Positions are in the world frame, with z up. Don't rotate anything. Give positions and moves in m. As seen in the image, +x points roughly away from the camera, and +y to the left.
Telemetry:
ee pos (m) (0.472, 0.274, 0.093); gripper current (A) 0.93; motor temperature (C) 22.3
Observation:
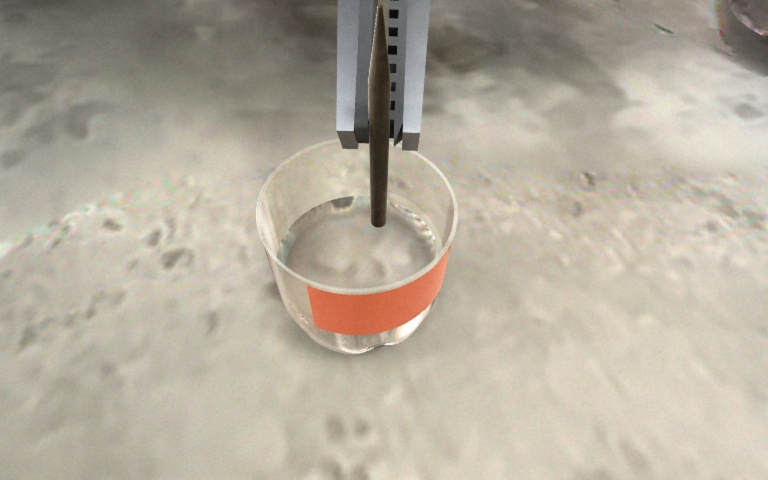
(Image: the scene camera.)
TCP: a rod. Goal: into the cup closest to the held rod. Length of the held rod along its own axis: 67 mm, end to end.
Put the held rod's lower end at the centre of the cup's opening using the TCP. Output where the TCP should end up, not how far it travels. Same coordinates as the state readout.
(0.479, 0.281, 0.091)
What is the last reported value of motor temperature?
22.3 C
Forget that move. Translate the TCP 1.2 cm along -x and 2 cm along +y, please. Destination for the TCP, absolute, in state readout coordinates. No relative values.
(0.460, 0.294, 0.093)
